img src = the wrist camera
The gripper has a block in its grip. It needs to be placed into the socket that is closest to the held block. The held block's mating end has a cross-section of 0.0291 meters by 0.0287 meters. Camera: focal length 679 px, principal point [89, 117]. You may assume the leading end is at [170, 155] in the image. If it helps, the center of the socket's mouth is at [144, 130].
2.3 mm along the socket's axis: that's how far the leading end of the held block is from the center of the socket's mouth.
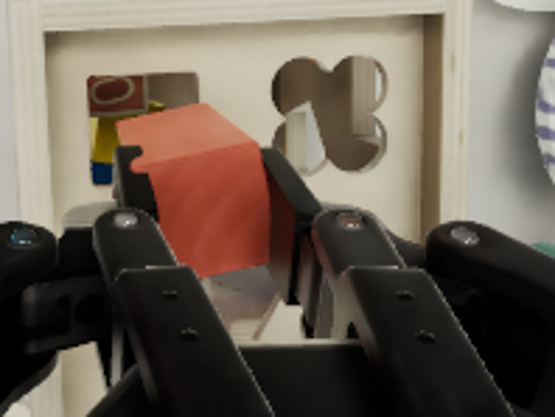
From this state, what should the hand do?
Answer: Tilt the block's tail end 5° right and 3° up in the image, pivoting on its leading end. Roll it 11° clockwise, as seen from its tail end. Move the block 8 mm left and 8 mm up in the image. Then push it straight in.

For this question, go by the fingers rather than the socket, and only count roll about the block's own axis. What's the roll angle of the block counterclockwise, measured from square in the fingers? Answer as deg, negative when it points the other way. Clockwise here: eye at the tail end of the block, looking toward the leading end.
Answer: 13

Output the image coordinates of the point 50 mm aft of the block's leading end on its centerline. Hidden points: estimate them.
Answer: [198, 202]

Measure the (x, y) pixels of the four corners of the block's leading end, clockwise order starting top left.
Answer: [115, 121], [206, 100], [225, 189], [135, 209]

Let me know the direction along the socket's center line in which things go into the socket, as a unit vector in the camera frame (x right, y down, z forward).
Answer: [-0.11, -0.12, 0.99]

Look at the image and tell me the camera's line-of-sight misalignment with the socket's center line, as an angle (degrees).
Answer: 13°

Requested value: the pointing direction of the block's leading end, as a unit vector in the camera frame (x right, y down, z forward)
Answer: [-0.01, -0.16, 0.99]

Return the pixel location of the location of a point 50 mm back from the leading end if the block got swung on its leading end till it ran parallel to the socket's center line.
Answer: [218, 192]

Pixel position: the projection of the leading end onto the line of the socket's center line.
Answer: [146, 131]

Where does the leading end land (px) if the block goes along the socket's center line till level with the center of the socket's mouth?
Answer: [169, 154]
